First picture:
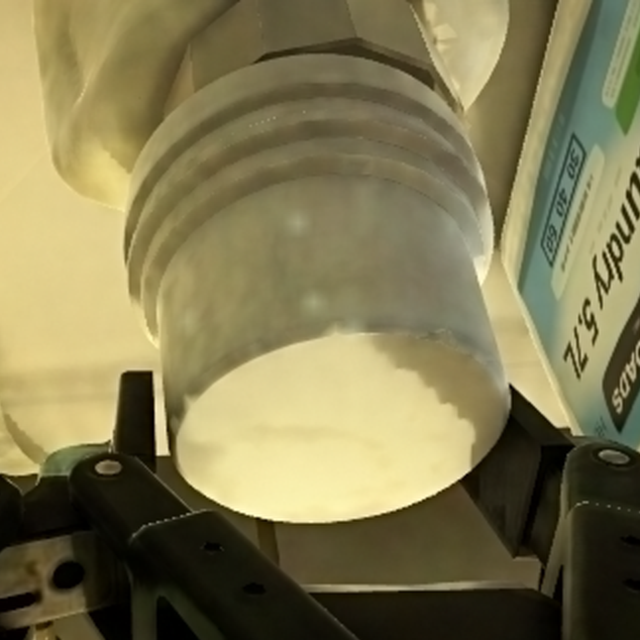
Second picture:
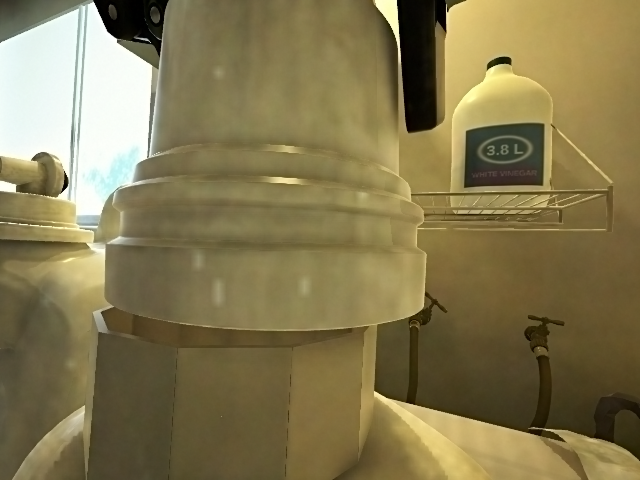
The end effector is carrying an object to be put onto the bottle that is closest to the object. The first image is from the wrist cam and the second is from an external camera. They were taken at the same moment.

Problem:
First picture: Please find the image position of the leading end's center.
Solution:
(294, 211)
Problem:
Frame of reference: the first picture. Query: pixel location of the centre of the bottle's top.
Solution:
(314, 185)
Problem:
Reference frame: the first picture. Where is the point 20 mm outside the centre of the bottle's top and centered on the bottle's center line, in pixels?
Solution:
(328, 246)
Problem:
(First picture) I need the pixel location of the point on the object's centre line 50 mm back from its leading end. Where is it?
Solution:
(325, 385)
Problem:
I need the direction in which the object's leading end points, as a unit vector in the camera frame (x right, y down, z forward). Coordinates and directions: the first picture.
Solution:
[-0.01, -0.80, 0.60]
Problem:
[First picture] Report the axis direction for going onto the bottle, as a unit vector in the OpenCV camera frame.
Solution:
[-0.02, -0.80, 0.60]
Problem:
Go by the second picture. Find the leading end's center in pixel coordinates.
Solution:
(273, 294)
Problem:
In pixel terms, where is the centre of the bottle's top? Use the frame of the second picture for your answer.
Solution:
(249, 306)
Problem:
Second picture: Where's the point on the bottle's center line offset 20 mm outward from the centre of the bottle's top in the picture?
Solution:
(253, 228)
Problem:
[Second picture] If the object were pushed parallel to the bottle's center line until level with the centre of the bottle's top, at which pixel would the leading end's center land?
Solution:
(273, 305)
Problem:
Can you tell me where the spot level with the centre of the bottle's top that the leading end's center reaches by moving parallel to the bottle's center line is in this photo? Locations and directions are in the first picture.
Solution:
(293, 202)
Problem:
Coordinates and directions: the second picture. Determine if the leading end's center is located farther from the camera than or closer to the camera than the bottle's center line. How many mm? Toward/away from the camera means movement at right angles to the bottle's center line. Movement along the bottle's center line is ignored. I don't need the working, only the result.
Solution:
farther, 0.7 mm
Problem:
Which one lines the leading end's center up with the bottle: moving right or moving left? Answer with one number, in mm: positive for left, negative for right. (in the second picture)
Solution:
6.1
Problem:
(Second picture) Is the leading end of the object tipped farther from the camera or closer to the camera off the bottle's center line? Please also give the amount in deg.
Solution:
farther, 0.7 deg
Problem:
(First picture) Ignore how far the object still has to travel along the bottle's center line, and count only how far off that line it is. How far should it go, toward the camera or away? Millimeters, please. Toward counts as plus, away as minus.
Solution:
+3.1 mm
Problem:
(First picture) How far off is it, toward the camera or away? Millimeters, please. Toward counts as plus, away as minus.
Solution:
-3.1 mm
